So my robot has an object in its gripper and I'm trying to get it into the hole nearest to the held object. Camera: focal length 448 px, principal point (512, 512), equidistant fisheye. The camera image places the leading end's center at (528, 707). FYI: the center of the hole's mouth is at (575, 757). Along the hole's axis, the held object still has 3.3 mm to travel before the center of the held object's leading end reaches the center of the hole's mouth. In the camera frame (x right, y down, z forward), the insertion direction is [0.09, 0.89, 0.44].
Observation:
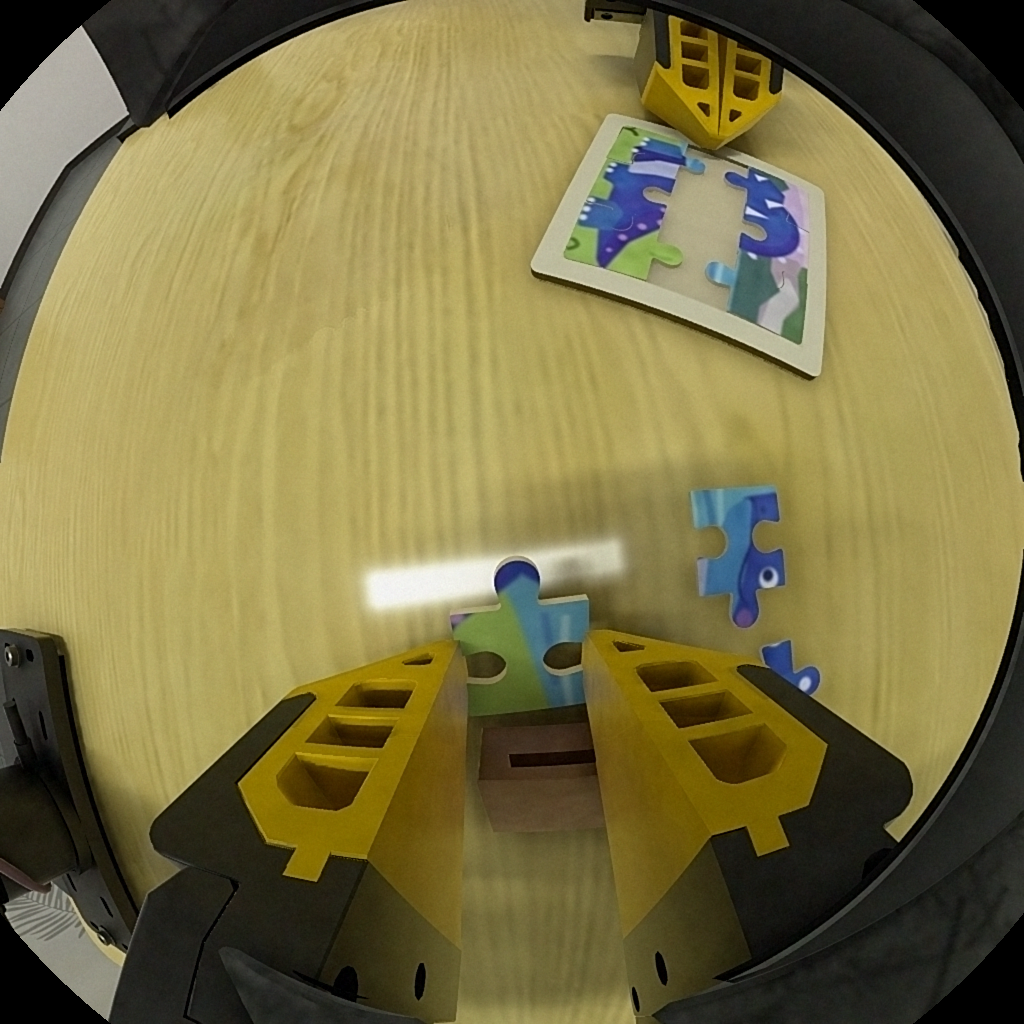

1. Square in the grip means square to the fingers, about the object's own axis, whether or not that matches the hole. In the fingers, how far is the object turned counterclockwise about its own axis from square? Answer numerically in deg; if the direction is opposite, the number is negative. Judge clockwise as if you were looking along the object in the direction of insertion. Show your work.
Across its leading end, its midline runs from (469, 713) to (587, 699)
Square in the fingers, that would run from (469, 711) to (587, 701)
So it's rolled about 3° counterclockwise
Answer: 3
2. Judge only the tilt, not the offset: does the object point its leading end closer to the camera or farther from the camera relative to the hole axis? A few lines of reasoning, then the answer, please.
Leading end at (528, 707)
30 mm back along its center line: (518, 601)
If it were straight, that would be at (518, 610)
The difference has a component of 9.0 px farther from the camera
At about 3.16 px/mm, that's 9.0 / 3.16 = 2.8 mm
Its tail end leans asin(2.8 / 30) = 5° that way, so its leading end points closer to the camera
Answer: Closer
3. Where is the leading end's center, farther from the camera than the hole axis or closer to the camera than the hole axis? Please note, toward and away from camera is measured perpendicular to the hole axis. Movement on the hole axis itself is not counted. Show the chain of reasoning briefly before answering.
Leading end at (528, 707), hole at (575, 757)
Gap along the axis ≈ 3.3 mm
Pushed straight in, it lands at (529, 715)
Its miss has a component of 44.5 px farther from the camera
Scale that way ≈ 3.44 px/mm
Offset = 44.5 / 3.44 = 12.9 mm
Answer: Farther
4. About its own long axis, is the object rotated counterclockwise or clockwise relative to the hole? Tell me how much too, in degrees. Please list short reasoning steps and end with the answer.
Across its leading end, its midline runs from (469, 713) to (587, 699)
Matched to the hole, that would run from (470, 709) to (588, 703)
So it's rolled about 6° counterclockwise
Answer: 6 deg counterclockwise
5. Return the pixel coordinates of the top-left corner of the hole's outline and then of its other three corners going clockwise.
(508, 754), (640, 744), (642, 757), (508, 767)
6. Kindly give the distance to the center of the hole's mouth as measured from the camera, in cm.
10.3 cm
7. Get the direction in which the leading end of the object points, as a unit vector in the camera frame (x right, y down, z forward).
[0.09, 0.93, 0.35]
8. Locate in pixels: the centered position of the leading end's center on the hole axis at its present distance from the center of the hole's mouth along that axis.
(575, 749)
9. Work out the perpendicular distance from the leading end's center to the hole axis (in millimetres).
16.3
